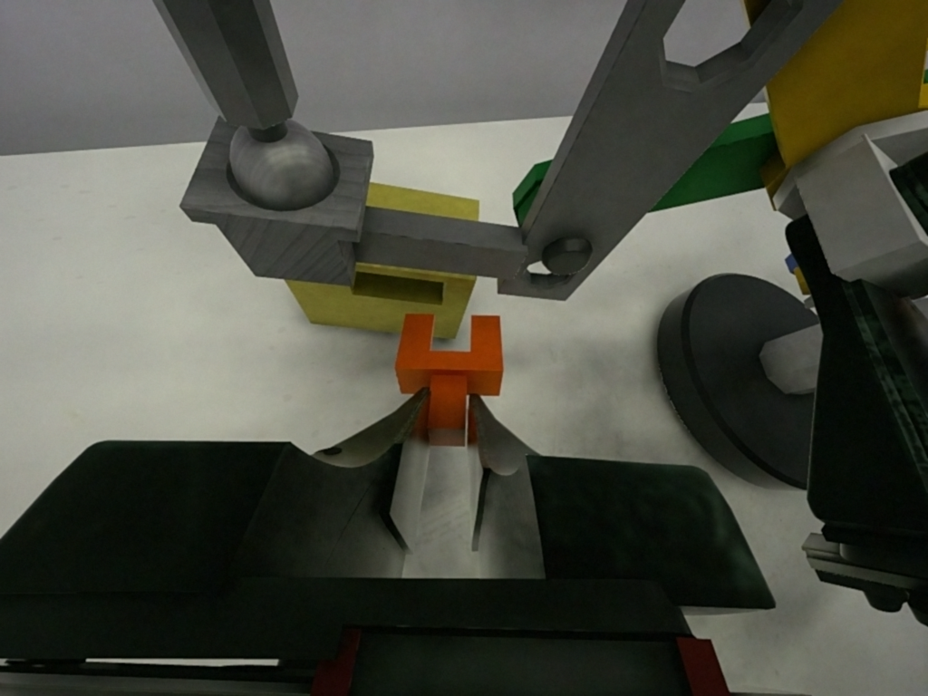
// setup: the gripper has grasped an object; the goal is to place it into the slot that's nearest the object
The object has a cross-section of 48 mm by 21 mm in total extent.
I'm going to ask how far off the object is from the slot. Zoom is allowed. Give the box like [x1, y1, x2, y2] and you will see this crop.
[290, 260, 670, 640]
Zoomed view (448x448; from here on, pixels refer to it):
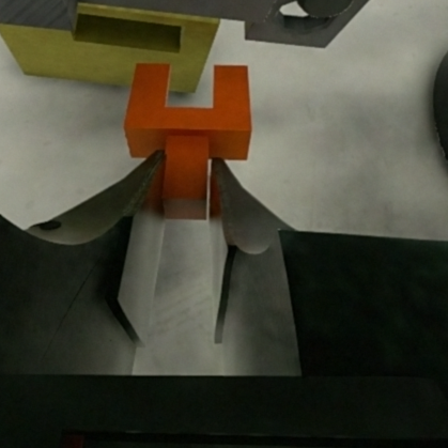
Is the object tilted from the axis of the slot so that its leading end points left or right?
Right
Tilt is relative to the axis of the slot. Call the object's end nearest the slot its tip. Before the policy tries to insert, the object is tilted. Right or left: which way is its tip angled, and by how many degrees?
Right, 2.0 degrees
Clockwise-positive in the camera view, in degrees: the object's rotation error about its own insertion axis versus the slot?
-9.8°
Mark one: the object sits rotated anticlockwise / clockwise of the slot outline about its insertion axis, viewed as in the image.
anticlockwise
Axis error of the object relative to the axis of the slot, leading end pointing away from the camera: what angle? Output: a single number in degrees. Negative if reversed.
18.5
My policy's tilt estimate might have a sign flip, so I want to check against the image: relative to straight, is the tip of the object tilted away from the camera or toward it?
The tip is tilted away from the camera.
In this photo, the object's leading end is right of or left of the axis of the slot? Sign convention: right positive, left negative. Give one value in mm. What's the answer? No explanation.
31.6
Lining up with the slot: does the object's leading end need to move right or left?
Left
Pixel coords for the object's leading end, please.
[192, 80]
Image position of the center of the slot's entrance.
[126, 34]
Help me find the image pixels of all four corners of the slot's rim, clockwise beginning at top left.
[64, 11], [185, 26], [179, 53], [73, 40]
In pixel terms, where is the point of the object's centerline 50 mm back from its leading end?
[185, 179]
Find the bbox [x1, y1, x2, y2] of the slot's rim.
[64, 11, 185, 53]
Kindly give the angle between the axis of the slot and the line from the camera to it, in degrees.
58.8 degrees
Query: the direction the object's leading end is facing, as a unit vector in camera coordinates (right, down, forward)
[0.03, -0.76, 0.65]
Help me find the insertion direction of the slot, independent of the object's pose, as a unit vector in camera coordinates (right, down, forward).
[0.04, -0.92, 0.38]
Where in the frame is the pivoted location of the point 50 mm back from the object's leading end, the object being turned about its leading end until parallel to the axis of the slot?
[185, 193]
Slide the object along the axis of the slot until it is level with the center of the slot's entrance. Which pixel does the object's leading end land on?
[194, 41]
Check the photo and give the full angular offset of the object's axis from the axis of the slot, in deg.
18.6 degrees
